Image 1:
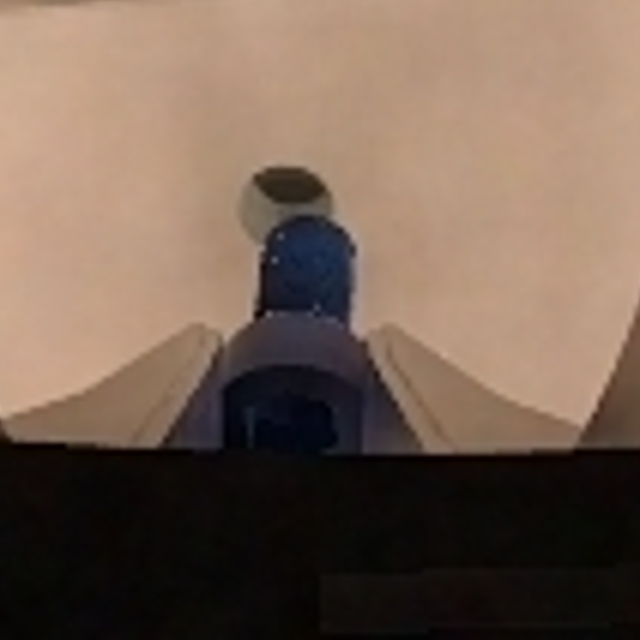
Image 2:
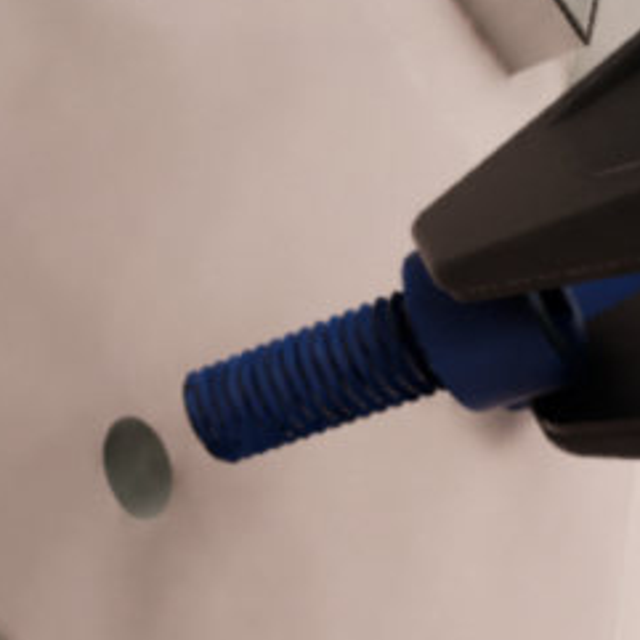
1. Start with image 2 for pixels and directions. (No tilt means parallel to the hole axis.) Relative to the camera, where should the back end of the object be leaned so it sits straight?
Toward the camera
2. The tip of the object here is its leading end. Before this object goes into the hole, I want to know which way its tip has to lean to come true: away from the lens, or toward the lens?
Away from the lens
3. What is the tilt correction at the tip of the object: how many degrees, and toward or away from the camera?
9° away from the camera
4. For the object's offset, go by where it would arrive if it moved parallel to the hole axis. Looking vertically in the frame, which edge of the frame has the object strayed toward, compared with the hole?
The top edge
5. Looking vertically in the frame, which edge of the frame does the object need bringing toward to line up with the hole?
The bottom edge
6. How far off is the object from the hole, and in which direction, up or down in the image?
2.6 mm up
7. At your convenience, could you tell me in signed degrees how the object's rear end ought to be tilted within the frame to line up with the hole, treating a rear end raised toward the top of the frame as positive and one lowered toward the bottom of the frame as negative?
-5°
